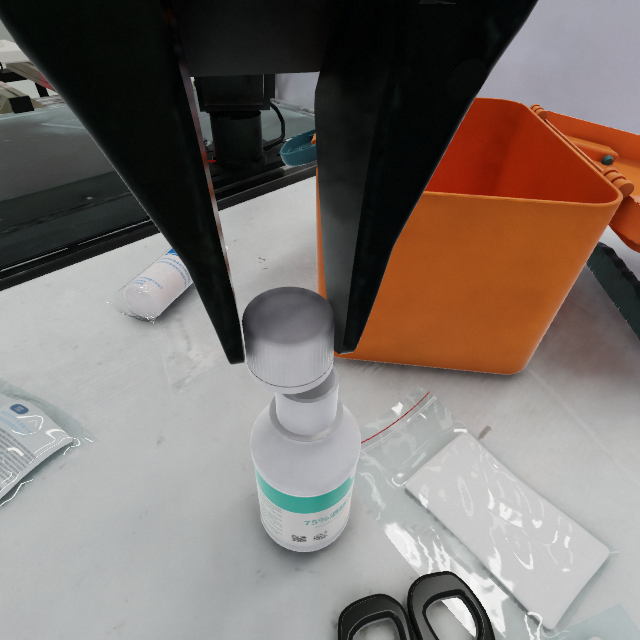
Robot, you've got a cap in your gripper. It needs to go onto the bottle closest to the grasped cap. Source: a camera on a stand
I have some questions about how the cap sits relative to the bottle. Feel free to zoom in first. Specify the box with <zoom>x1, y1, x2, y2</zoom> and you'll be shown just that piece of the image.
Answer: <zoom>220, 270, 380, 430</zoom>
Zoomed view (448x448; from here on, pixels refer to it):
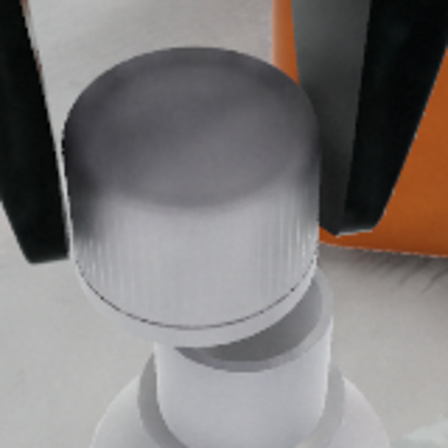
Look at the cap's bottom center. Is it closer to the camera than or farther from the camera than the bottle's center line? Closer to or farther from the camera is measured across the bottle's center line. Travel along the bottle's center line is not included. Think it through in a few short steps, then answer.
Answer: Bottom at (196, 249), bottle at (243, 299)
Gap along the axis ≈ 12.4 mm
Pushed straight on, it lands at (198, 319)
Its miss has a component of 19.4 px closer to the camera
Scale that way ≈ 6.09 px/mm
Offset = 19.4 / 6.09 = 3.2 mm
Answer: closer
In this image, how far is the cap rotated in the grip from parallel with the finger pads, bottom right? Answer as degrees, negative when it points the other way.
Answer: 0
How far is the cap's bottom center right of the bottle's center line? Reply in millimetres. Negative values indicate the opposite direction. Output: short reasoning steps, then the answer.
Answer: Bottom at (196, 249), bottle at (243, 299)
Gap along the axis ≈ 12.4 mm
Pushed straight on, it lands at (198, 319)
Its miss has a component of 45.1 px left
Scale that way ≈ 8.01 px/mm
Offset = 45.1 / 8.01 = 5.6 mm
Answer: -5.6
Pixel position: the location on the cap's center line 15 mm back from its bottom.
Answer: (193, 158)
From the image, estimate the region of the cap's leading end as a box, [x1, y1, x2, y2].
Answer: [75, 164, 316, 347]
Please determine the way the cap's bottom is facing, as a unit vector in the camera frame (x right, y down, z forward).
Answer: [-0.02, 0.72, 0.69]
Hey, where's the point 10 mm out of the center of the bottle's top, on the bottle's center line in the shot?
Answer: (244, 244)
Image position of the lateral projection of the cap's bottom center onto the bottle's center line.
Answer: (244, 229)
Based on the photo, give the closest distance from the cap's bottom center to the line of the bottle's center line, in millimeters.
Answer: 6.5
